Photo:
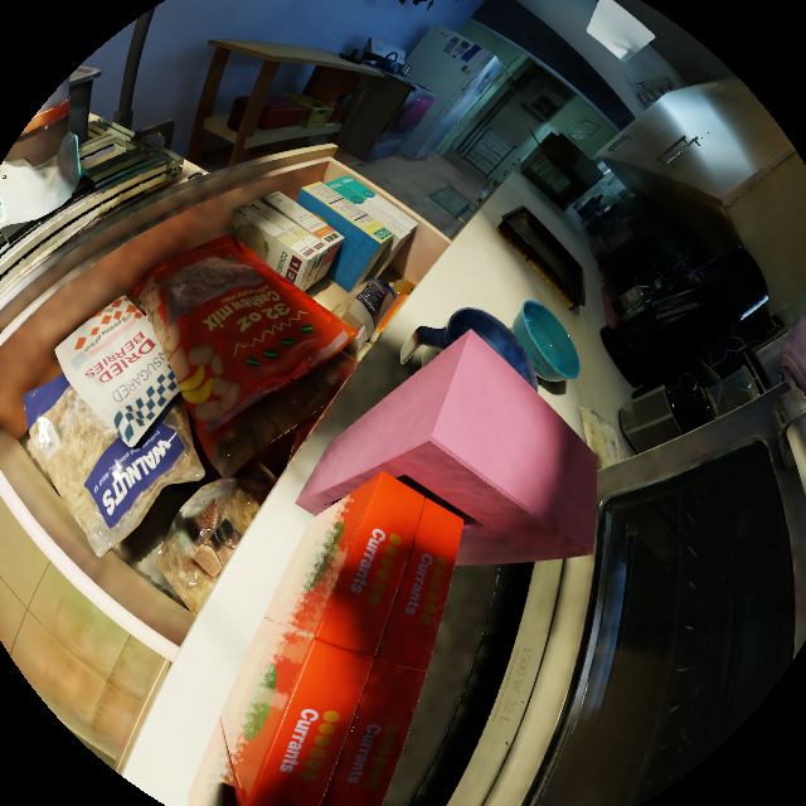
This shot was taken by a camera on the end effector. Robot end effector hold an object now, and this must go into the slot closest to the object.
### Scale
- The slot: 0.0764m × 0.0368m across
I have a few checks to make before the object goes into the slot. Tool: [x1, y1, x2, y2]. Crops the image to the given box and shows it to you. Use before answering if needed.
[160, 320, 590, 750]
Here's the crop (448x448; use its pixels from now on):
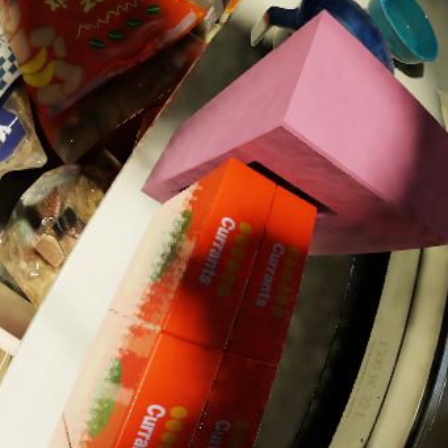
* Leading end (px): [222, 210]
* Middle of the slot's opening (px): [240, 203]
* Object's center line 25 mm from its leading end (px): [200, 265]
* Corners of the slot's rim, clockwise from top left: [170, 191], [255, 160], [340, 214], [231, 226]
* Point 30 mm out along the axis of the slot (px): [210, 270]
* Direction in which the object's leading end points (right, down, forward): [0.27, -0.65, 0.71]
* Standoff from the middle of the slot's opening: 5.2 mm
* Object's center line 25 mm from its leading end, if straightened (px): [196, 265]
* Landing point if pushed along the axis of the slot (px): [227, 199]

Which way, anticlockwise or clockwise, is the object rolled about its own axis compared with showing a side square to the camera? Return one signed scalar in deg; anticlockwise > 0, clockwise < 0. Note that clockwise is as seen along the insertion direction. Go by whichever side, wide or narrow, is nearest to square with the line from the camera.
-21.3

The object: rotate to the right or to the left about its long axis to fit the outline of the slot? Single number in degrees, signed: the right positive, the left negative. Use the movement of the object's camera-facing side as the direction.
+2.4

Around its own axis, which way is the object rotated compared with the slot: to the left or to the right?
Left

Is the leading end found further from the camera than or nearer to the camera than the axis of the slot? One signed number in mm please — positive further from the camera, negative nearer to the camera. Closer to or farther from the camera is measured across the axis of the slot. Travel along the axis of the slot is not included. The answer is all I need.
+1.5

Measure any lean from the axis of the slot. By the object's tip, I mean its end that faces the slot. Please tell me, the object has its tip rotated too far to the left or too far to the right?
Too far to the left.

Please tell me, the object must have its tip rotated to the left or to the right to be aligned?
To the right.

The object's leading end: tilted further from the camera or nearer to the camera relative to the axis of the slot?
Further

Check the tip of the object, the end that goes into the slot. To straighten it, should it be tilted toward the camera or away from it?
Toward the camera
